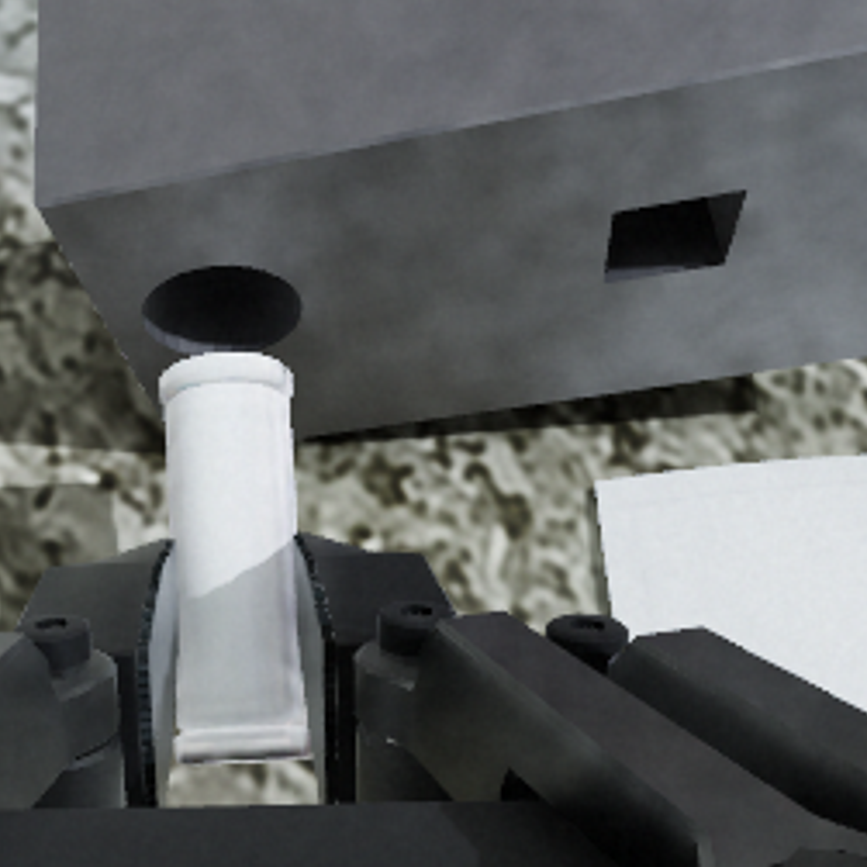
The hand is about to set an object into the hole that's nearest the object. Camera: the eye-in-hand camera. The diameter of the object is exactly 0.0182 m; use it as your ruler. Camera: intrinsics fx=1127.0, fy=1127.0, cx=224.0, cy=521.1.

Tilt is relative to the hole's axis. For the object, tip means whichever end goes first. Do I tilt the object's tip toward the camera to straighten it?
No.
